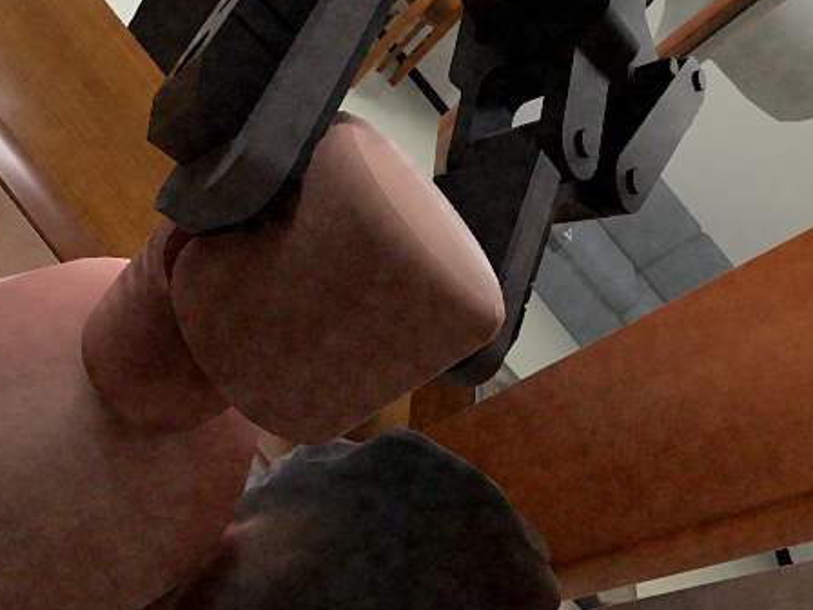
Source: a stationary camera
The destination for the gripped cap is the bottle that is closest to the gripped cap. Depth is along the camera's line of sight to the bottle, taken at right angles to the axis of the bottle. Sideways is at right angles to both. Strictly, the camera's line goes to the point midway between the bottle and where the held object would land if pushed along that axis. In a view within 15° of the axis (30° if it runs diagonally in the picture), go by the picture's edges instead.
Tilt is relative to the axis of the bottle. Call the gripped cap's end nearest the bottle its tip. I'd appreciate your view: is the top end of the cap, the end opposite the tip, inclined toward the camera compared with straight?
No
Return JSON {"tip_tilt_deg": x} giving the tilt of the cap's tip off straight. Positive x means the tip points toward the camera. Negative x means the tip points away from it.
{"tip_tilt_deg": 9.8}
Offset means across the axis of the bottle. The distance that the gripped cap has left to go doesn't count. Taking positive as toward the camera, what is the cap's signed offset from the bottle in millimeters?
+8.1 mm
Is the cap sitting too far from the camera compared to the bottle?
No
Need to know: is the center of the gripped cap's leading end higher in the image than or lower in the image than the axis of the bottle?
lower
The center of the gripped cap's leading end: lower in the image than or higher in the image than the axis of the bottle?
lower
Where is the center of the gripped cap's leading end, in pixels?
(275, 330)
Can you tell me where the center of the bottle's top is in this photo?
(241, 281)
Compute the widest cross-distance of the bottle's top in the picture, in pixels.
193
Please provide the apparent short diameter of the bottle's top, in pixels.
129
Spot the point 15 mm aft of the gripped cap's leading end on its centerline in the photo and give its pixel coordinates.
(353, 269)
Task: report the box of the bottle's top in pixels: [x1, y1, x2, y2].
[150, 204, 314, 367]
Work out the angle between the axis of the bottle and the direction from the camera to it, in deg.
48.7
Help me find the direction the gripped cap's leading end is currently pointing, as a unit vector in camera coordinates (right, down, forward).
[-0.73, 0.57, 0.37]
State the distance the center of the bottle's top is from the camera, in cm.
8.5 cm
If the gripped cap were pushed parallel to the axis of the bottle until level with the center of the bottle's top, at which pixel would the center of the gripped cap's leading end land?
(253, 349)
